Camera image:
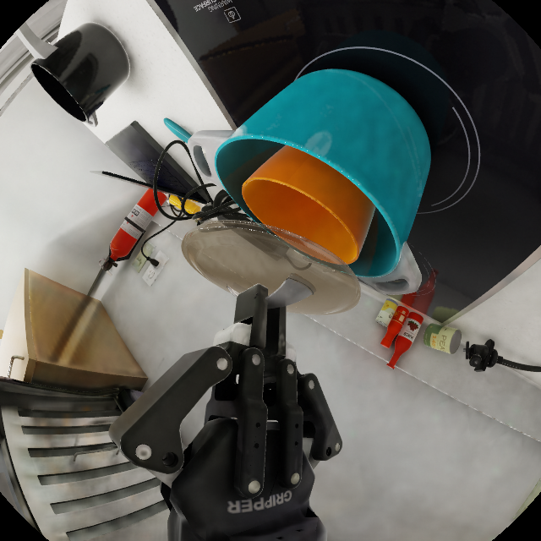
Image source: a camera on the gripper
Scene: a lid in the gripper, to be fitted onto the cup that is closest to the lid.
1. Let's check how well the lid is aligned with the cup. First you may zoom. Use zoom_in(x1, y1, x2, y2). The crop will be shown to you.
zoom_in(120, 120, 430, 430)
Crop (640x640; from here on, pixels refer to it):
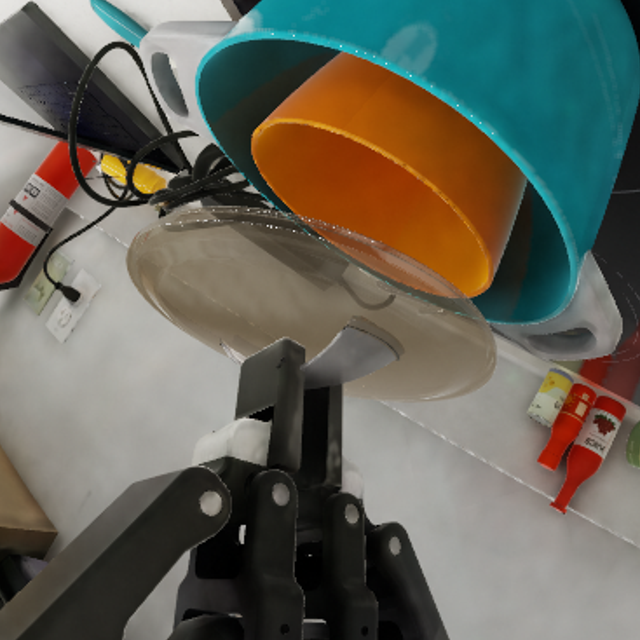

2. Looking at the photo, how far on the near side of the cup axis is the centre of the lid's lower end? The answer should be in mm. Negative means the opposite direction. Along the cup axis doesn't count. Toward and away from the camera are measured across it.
-17.9

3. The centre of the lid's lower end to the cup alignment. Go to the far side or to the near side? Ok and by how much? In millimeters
17.9 mm to the near side

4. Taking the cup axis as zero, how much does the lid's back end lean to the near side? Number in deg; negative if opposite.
15
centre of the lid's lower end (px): [307, 321]
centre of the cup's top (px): [365, 219]
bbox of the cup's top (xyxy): [249, 119, 492, 299]
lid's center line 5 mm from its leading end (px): [303, 336]
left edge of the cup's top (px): [249, 146]
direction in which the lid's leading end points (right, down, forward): [0.28, -0.88, 0.39]
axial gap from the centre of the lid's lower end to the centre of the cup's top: 30.4 mm
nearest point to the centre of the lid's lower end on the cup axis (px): [305, 309]
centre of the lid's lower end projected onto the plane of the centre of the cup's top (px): [360, 240]
